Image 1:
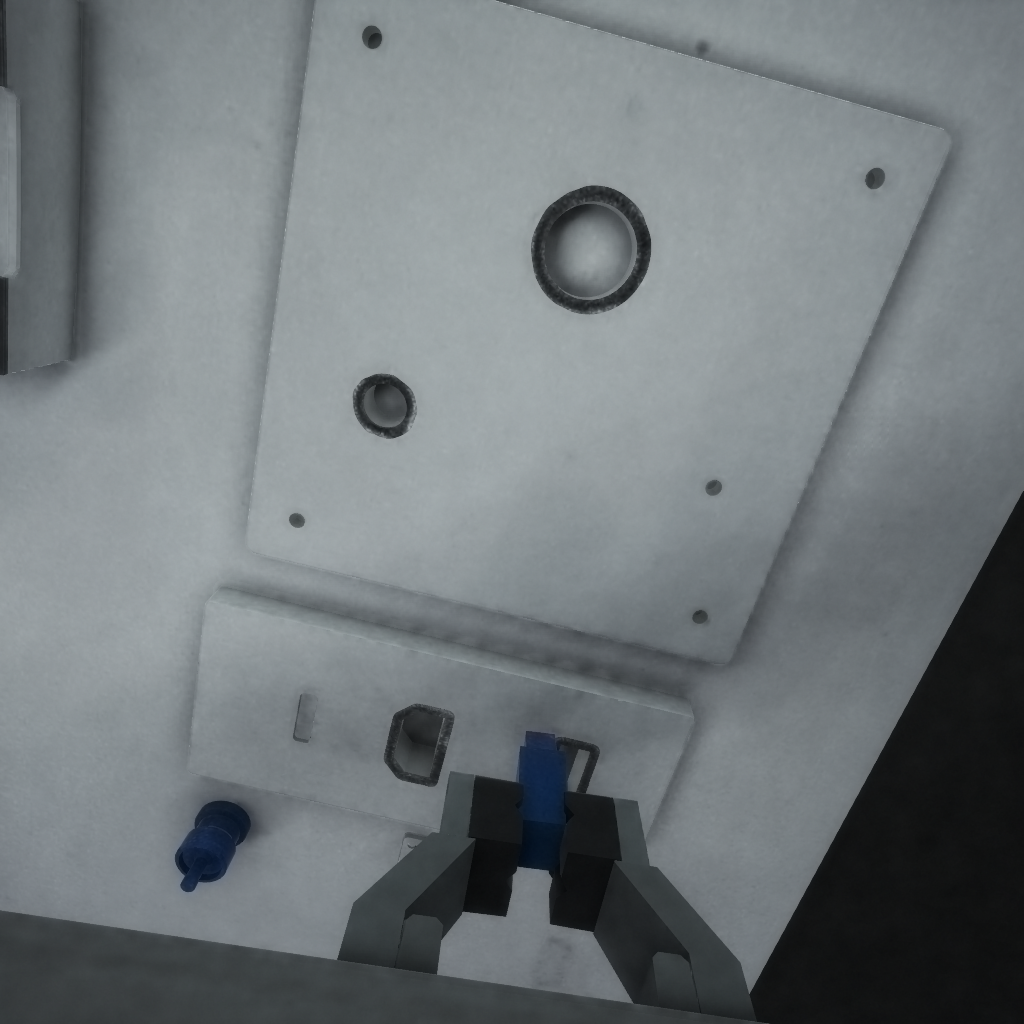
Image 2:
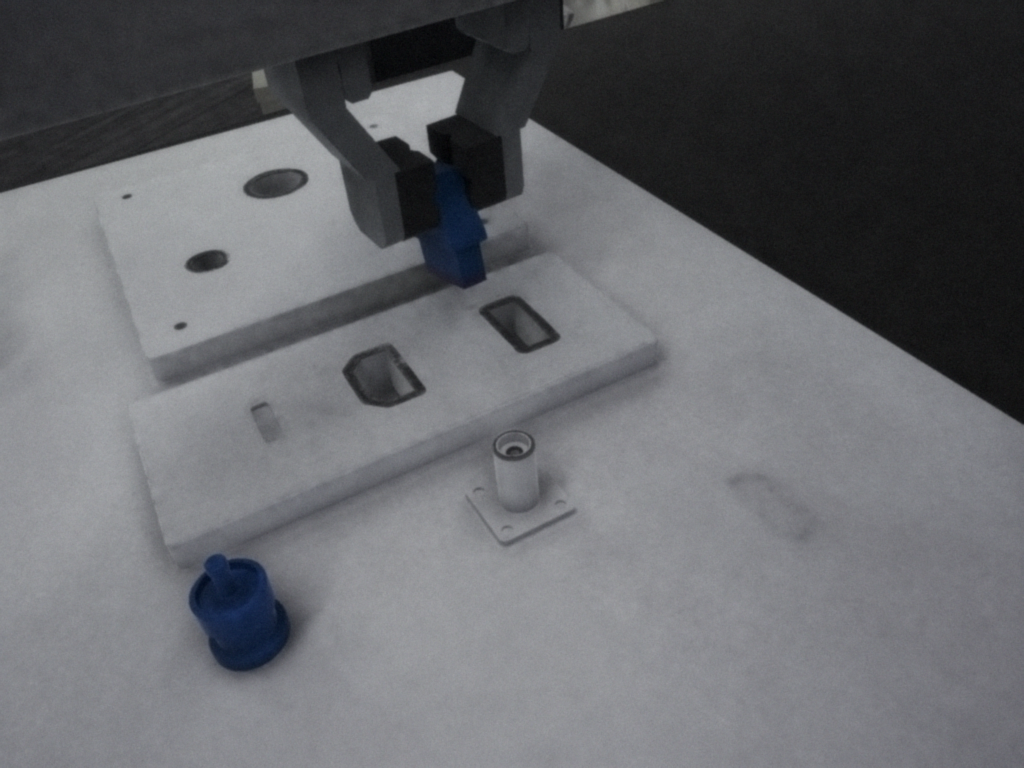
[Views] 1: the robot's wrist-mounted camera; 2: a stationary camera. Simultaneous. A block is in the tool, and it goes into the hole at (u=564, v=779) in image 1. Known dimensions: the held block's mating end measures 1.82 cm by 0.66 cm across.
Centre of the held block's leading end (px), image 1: (535,769)
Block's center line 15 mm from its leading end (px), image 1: (537,809)
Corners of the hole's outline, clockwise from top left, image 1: (560,744), (590,751), (569,812), (539,806)
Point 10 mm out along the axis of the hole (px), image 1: (566,810)
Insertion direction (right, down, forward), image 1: [0.04, -0.35, 0.93]
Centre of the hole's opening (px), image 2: (518,323)
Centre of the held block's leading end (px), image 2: (456,276)
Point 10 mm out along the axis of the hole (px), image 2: (515,289)
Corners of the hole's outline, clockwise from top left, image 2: (487,310), (512,300), (552,336), (524,347)
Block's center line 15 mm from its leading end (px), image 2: (442,218)
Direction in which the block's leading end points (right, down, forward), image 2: [0.18, 0.85, 0.50]
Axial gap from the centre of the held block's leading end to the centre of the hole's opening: 12.0 mm
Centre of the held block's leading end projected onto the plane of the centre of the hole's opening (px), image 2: (462,316)
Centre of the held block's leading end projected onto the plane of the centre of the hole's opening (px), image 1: (535,734)
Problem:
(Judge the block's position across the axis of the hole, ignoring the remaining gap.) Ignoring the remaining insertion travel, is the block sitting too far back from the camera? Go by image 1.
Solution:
No.
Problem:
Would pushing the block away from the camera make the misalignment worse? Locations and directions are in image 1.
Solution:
No
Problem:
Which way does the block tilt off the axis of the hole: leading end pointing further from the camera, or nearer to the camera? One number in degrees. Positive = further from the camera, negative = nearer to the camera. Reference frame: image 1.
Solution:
11
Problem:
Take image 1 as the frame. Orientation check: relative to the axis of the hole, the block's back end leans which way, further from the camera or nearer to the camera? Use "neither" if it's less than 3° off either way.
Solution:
Nearer
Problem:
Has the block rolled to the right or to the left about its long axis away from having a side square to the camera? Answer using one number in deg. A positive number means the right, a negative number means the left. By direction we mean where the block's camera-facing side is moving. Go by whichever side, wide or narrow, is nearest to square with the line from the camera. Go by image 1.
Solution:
10
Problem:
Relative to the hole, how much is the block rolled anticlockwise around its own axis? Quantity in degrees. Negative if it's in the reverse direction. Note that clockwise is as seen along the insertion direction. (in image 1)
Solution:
7
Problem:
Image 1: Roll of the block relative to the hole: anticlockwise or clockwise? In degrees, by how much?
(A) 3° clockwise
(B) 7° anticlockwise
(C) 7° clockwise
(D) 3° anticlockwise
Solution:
B
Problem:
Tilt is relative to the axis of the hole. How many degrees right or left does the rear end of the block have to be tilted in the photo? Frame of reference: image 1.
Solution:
2° left.
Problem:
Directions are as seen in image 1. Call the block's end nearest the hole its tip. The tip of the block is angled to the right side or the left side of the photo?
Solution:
It is angled to the left side.
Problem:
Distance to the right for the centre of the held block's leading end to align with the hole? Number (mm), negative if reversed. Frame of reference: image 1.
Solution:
6.9
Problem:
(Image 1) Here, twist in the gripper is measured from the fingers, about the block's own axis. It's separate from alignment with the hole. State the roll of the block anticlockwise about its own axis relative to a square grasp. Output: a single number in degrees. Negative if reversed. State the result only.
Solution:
2
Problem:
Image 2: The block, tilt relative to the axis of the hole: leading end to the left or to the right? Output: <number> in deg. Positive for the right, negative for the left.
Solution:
5
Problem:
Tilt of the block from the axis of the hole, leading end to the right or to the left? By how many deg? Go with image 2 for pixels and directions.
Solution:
5° right
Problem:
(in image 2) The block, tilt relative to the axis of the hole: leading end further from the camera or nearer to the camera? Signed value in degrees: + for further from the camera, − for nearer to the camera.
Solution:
-10
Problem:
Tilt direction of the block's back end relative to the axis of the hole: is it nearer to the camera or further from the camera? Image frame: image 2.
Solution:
Further
